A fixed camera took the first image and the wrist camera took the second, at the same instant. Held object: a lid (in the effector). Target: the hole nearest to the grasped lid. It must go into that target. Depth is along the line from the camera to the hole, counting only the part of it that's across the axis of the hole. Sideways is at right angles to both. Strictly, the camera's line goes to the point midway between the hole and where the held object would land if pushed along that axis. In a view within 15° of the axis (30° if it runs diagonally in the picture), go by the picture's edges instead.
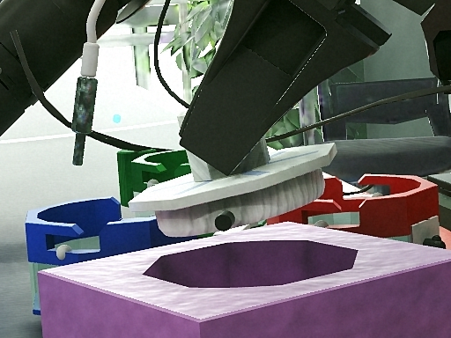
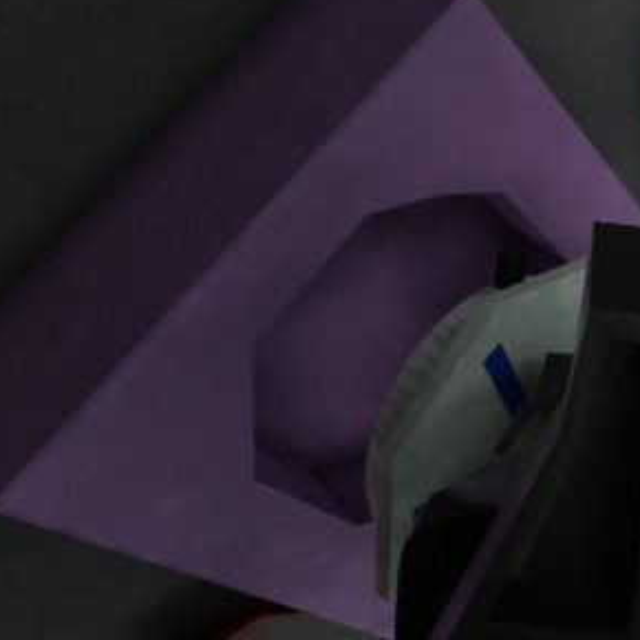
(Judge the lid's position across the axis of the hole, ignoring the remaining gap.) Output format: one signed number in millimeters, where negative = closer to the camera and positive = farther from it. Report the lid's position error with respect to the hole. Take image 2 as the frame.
4
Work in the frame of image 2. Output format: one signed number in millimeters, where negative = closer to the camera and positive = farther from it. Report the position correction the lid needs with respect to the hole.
-4
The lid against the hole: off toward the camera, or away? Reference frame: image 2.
away
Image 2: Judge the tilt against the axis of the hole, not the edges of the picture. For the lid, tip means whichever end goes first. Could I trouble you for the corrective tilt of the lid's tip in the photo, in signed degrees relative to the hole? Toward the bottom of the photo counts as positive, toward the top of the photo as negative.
-8.6°
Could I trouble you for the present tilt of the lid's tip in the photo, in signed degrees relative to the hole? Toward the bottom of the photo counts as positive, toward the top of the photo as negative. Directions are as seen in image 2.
+8.6°
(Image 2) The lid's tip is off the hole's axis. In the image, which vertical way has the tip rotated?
Down
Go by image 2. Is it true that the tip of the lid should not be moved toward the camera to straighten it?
Yes
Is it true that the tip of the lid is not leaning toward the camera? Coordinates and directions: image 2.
No
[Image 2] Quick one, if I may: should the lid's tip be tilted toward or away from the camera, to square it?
Away
